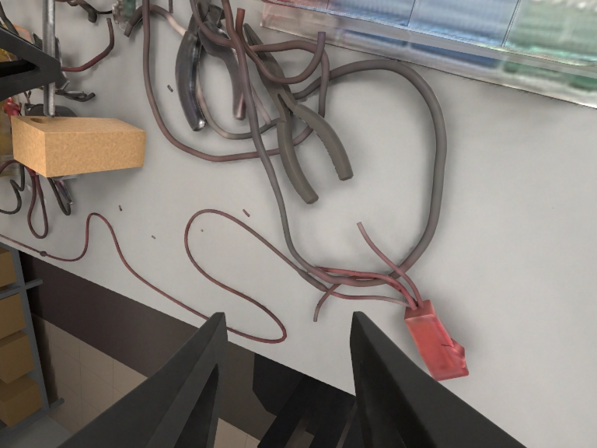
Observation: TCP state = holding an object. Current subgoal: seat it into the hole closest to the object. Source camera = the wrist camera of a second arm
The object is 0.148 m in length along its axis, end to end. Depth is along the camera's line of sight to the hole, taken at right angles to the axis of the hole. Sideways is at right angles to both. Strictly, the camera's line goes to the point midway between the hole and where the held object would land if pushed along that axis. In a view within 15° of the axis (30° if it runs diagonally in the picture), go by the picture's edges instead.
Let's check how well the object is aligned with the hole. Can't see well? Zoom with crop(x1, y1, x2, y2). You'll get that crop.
crop(0, 70, 100, 170)
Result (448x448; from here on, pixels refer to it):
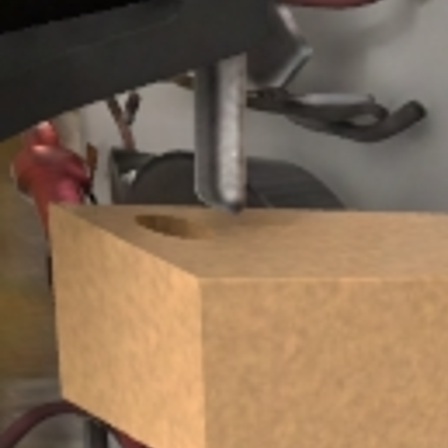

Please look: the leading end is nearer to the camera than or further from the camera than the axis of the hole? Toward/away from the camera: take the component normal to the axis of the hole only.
Further

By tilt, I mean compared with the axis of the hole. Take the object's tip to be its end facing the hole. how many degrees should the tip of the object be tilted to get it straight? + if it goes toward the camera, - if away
+12.4°

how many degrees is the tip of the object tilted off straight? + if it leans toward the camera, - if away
-12.4°

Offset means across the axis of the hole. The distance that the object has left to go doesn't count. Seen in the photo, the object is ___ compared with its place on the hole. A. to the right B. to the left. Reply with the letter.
A

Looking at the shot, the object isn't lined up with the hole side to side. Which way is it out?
Right

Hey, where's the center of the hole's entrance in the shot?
(174, 226)

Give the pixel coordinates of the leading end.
(219, 207)

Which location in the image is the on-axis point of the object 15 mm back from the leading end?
(219, 126)

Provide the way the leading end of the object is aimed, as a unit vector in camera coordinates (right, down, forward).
[-0.39, 0.76, 0.52]

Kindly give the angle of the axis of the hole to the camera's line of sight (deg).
75.8

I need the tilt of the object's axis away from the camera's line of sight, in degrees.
64.1

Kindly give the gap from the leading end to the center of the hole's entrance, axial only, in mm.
3

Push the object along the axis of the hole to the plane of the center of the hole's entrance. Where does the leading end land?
(220, 222)

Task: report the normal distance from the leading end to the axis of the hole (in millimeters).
10
